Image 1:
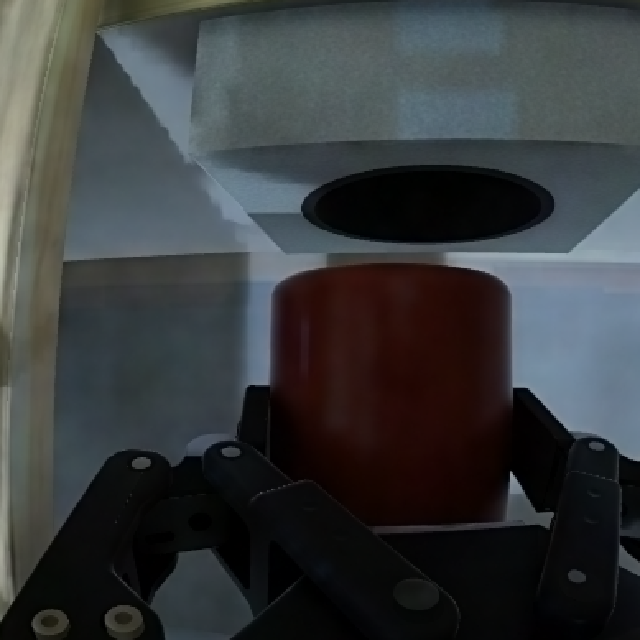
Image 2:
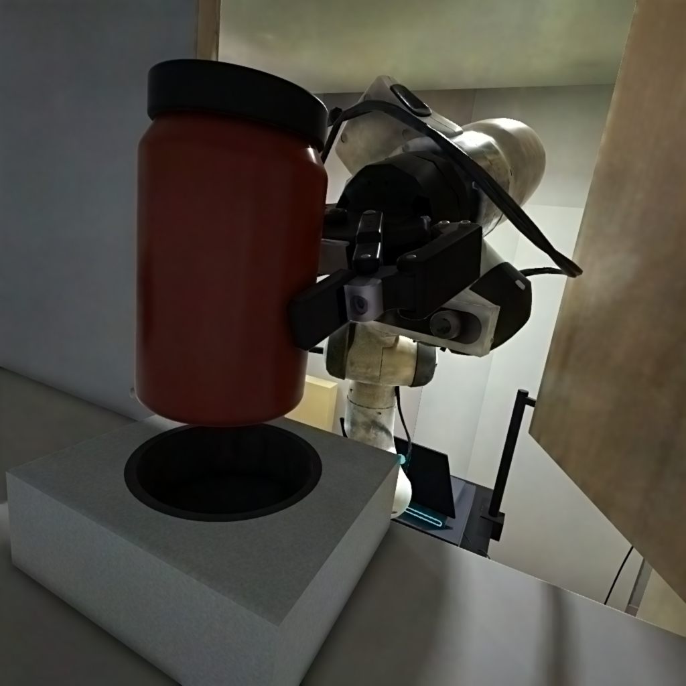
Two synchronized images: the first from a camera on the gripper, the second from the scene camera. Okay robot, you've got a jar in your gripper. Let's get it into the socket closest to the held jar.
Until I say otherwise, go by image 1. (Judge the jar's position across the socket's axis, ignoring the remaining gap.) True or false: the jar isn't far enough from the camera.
True
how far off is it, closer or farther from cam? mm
closer, 7.8 mm
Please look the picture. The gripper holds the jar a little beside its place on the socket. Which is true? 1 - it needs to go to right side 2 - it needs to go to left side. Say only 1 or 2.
1
